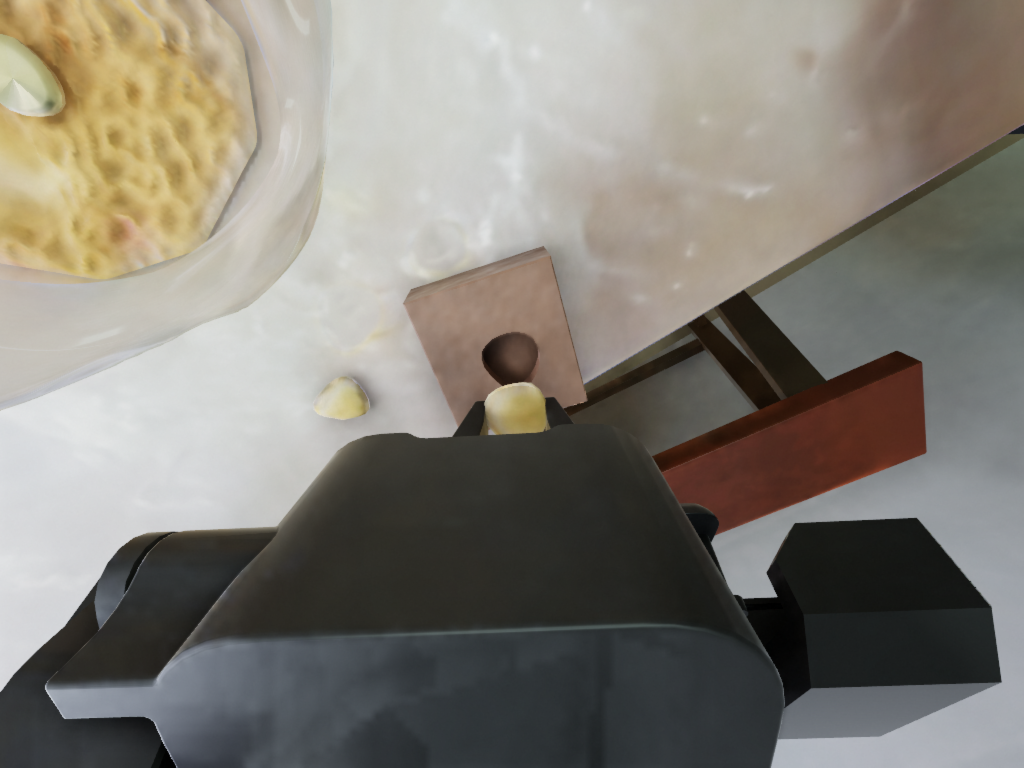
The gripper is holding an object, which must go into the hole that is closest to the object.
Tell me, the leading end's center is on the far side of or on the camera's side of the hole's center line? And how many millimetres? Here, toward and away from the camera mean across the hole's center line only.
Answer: far side, 5 mm

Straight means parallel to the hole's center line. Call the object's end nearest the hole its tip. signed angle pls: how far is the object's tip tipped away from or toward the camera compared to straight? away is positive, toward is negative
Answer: -3°

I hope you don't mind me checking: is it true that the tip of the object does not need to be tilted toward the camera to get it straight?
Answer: Yes

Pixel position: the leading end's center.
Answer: (518,408)

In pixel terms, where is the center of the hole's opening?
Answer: (512,362)

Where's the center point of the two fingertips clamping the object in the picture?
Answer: (511,408)

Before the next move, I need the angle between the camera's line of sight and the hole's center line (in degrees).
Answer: 25 degrees

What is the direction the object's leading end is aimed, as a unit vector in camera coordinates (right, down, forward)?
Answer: [-0.01, -0.52, 0.85]

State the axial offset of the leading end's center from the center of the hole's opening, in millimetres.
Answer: 33 mm

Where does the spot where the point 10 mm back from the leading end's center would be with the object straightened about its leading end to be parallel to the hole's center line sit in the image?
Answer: (520,421)

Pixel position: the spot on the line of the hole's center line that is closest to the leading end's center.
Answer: (518,396)

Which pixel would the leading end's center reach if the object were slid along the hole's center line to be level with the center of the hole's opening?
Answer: (513,372)
